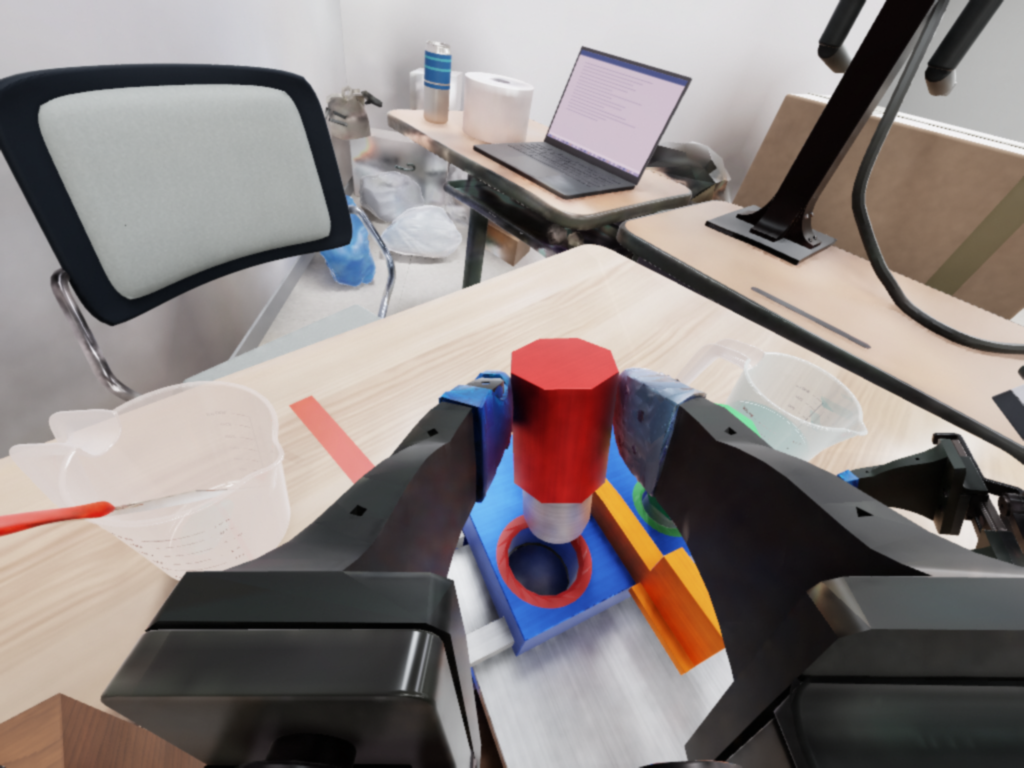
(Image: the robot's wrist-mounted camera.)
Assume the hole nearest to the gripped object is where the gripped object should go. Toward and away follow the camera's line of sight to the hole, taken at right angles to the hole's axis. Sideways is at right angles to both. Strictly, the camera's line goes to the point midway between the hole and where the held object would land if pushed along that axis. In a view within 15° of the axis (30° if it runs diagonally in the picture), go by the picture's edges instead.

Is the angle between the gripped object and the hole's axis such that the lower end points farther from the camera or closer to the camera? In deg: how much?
4.9 degrees closer

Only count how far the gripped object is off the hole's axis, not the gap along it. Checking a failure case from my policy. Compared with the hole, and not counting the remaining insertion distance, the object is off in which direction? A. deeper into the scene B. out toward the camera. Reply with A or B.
A

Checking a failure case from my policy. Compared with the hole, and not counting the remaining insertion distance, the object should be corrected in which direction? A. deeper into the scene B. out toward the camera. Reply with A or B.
B

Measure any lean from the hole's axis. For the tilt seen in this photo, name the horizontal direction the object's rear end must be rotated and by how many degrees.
Right, 14.0°

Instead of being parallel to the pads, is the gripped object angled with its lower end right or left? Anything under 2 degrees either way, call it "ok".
ok
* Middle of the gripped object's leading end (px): (555, 519)
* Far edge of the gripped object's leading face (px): (566, 498)
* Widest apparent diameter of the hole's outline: 80 px
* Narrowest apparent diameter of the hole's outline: 69 px
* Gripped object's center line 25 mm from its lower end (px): (558, 466)
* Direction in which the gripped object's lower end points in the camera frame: [0.03, 0.84, 0.53]
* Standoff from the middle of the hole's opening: 5 mm
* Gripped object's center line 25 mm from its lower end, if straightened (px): (574, 478)
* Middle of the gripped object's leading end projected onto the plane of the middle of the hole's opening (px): (552, 527)
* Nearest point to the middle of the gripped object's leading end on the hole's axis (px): (548, 548)
